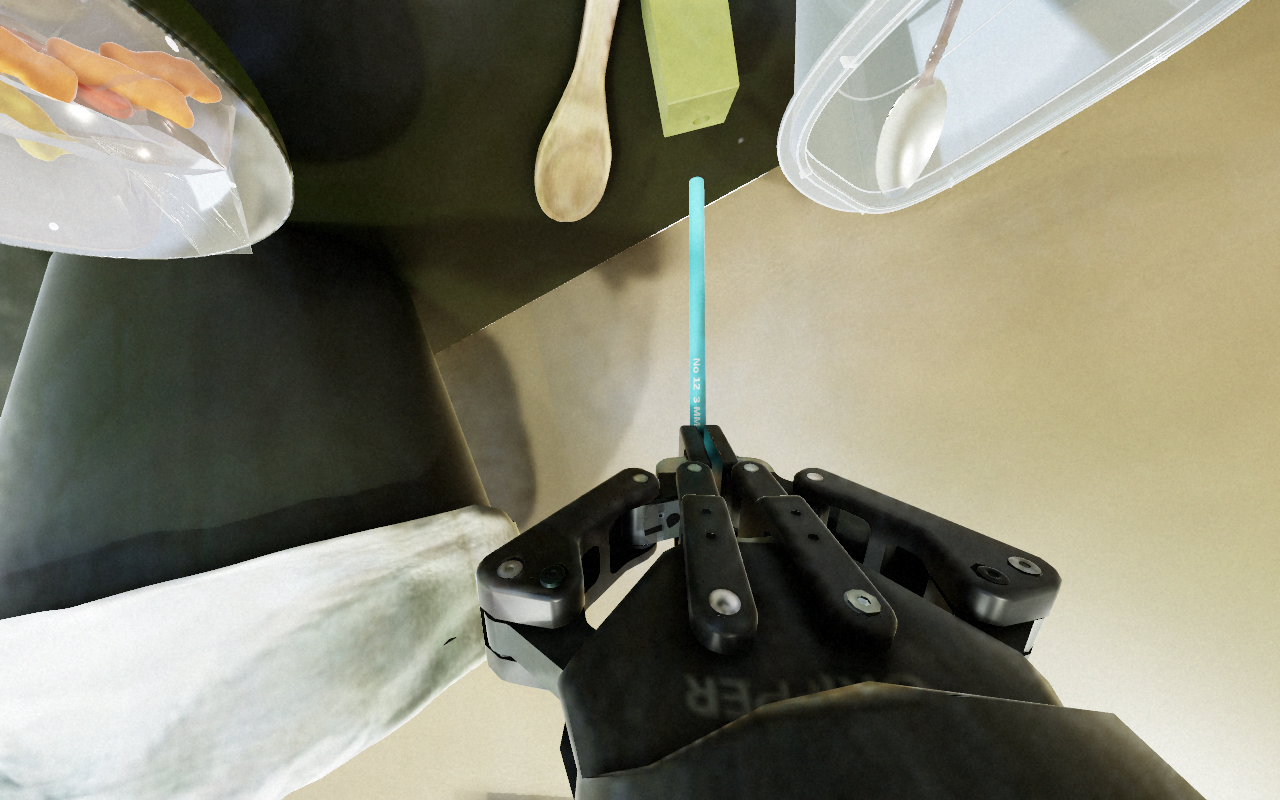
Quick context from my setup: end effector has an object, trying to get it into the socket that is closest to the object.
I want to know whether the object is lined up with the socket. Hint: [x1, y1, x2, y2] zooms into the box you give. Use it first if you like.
[600, 90, 780, 270]
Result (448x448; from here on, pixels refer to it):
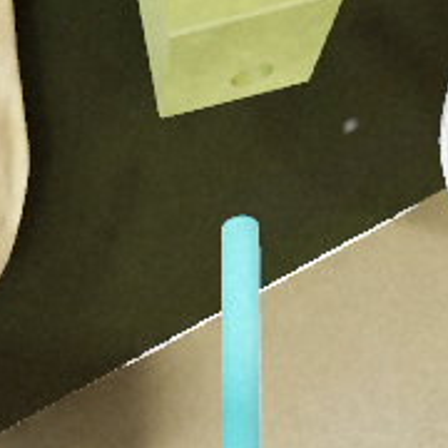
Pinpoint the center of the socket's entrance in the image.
(252, 75)
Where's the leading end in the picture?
(240, 225)
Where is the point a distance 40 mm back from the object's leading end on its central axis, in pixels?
(241, 422)
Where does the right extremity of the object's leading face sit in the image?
(258, 222)
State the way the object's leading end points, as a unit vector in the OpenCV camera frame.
[0.01, -0.99, 0.11]
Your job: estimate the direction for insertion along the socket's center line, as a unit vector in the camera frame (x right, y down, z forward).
[-0.21, -0.95, -0.22]
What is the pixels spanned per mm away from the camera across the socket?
2.3
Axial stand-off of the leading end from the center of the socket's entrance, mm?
24.2 mm
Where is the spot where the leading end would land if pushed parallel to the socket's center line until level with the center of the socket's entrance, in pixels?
(216, 86)
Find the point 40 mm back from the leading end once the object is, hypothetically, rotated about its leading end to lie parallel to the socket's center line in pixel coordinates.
(275, 438)
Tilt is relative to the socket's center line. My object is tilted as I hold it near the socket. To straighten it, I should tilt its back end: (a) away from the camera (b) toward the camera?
a
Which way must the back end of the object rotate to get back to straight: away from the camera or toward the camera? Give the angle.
Away from the camera, 22.1°
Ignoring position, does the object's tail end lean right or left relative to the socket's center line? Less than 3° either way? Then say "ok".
left
